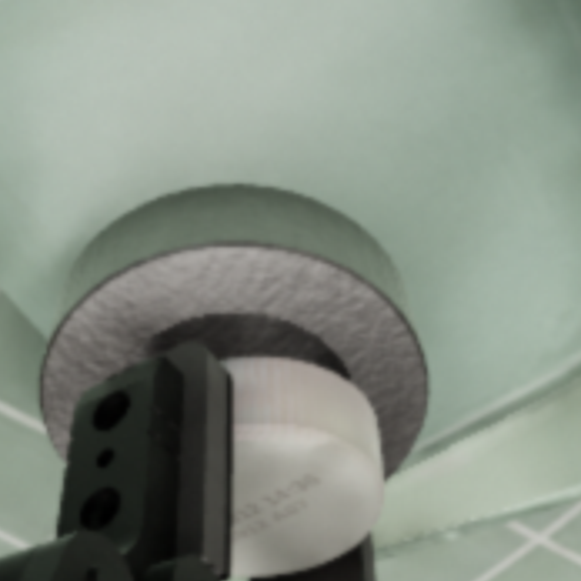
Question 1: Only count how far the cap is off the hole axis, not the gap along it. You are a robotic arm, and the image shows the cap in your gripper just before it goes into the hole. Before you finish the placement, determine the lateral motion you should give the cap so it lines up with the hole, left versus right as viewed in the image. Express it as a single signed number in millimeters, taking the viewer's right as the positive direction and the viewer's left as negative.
-4 mm

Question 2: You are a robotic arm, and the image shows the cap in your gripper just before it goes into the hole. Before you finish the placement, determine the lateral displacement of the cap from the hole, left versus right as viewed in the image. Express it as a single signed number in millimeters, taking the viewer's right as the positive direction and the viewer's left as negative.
+4 mm

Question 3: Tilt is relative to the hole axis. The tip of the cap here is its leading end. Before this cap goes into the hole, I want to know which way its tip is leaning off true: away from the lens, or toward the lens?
Toward the lens

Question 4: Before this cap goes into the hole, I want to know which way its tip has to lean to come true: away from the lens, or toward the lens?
Away from the lens
